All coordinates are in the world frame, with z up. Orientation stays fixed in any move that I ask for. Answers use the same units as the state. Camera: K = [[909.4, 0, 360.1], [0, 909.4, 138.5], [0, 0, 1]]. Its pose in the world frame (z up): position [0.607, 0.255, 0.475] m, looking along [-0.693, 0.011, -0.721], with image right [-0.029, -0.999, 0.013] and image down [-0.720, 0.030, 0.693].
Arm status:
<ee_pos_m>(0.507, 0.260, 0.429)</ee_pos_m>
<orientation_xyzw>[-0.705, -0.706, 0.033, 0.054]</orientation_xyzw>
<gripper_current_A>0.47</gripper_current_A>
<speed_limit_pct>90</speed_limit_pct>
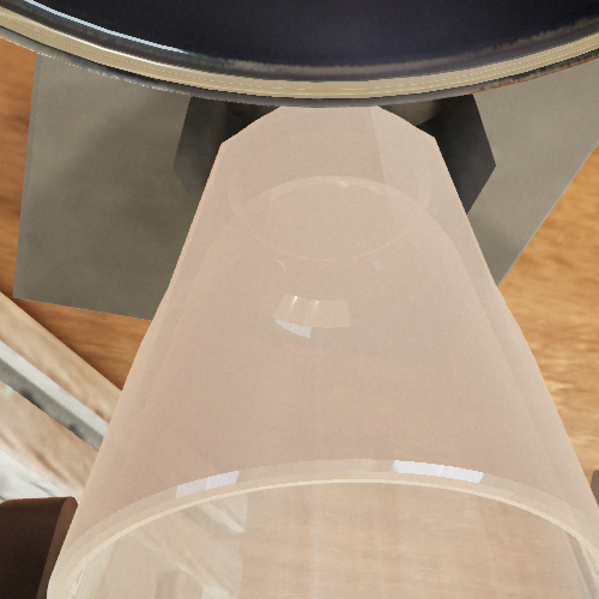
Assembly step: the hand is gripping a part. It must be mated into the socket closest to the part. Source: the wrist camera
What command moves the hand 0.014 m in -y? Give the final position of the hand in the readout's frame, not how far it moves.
(0.507, 0.246, 0.429)

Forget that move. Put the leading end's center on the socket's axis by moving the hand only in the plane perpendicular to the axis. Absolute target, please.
(0.507, 0.259, 0.429)
